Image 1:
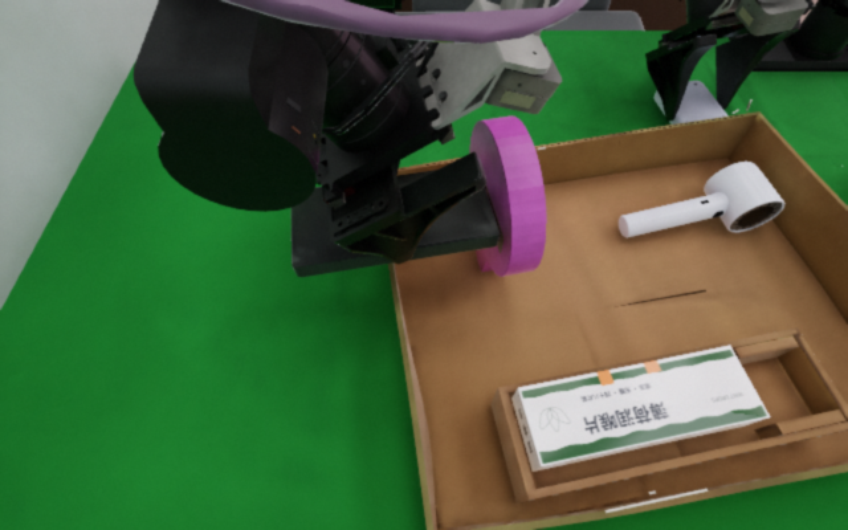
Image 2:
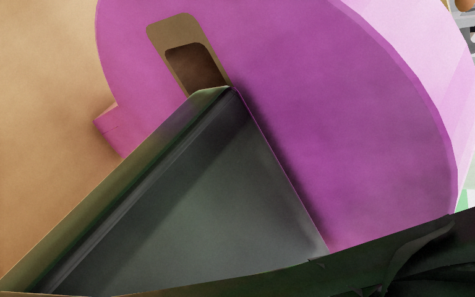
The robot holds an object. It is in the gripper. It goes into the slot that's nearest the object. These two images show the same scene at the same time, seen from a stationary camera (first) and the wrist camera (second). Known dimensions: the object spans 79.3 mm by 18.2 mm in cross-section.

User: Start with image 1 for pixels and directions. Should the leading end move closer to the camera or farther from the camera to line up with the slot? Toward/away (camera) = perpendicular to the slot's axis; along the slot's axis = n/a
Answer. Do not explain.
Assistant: farther

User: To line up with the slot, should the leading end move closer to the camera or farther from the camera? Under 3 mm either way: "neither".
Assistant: farther

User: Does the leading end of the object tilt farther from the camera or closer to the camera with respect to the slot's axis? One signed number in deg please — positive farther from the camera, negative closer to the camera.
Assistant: 0

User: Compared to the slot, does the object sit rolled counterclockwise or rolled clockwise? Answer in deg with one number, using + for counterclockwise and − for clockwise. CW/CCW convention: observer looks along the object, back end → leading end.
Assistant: 2

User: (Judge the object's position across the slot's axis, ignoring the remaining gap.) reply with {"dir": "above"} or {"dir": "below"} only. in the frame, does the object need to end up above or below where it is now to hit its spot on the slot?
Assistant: {"dir": "above"}

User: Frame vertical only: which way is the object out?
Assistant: Toward the bottom

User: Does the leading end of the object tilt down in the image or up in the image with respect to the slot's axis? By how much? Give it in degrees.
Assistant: down, 1°
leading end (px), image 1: (487, 203)
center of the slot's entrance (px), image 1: (487, 200)
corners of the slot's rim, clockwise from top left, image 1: (476, 158), (500, 231), (498, 245), (475, 174)
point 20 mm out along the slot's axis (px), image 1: (464, 204)
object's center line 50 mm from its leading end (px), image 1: (429, 212)
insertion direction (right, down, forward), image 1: [0.98, -0.17, 0.07]
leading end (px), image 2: (272, 178)
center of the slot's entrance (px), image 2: (241, 147)
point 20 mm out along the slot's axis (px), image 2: (208, 188)
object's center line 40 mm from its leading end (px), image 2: (203, 276)
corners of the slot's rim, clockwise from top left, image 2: (161, 51), (202, 40), (307, 226), (267, 217)
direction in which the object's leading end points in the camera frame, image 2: [0.55, -0.66, 0.52]
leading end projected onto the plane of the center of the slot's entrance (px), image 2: (277, 172)
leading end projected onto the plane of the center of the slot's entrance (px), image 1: (491, 202)

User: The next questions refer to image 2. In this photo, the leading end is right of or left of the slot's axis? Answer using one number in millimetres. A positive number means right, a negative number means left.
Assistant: 15

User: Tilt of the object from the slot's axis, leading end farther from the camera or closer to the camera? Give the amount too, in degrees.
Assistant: 0°

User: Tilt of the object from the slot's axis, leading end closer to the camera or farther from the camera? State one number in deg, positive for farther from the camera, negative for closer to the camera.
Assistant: 0
